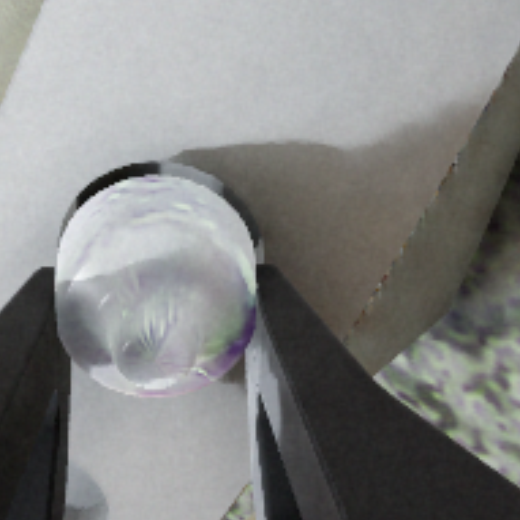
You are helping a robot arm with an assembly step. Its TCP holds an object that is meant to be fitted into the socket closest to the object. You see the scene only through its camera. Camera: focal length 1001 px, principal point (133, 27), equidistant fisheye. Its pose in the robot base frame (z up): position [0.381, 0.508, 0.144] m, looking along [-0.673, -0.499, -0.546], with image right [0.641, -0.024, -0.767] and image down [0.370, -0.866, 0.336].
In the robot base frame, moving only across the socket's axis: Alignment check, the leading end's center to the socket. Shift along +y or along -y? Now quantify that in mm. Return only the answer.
-y, 2.6 mm

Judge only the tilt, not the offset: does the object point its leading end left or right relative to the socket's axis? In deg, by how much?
Left, 6°

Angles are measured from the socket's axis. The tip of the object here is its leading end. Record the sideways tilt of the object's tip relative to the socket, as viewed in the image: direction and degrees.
Left, 6°

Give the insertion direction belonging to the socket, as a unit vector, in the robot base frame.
[-0.66, -0.25, -0.71]

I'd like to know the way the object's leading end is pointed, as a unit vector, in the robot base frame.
[-0.73, -0.25, -0.64]

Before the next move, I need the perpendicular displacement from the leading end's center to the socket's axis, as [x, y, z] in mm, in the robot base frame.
[0.3, -2.6, 0.6]

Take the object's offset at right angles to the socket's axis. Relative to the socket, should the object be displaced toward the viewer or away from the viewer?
Away from the viewer

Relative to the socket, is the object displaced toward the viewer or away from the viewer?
Toward the viewer
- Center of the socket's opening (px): (160, 256)
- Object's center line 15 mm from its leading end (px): (155, 328)
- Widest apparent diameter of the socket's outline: 206 px
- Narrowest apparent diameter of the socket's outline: 179 px
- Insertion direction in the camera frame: [0.13, -0.26, 0.96]
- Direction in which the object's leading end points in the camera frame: [0.03, -0.26, 0.96]
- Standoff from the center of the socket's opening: 6.0 mm
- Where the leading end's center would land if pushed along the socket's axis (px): (162, 237)
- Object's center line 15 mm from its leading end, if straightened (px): (140, 328)
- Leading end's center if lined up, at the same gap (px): (154, 280)
